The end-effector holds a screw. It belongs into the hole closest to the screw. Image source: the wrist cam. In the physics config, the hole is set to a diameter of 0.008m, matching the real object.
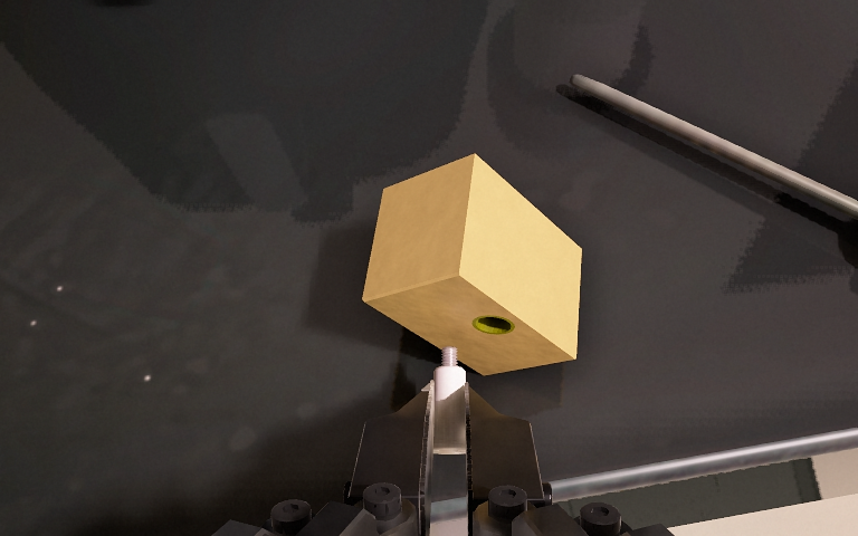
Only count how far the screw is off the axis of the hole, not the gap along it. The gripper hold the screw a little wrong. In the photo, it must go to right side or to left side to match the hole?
Right side

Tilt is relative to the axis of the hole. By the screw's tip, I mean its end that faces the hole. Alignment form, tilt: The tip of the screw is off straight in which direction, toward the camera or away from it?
The tip is off straight by 11° toward the camera.

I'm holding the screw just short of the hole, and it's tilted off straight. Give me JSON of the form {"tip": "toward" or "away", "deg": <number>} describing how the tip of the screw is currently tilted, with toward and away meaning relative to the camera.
{"tip": "toward", "deg": 11}

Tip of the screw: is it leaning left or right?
Left.

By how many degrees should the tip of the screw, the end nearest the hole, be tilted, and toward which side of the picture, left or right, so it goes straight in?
7° to the right

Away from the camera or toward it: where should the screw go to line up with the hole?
Toward it
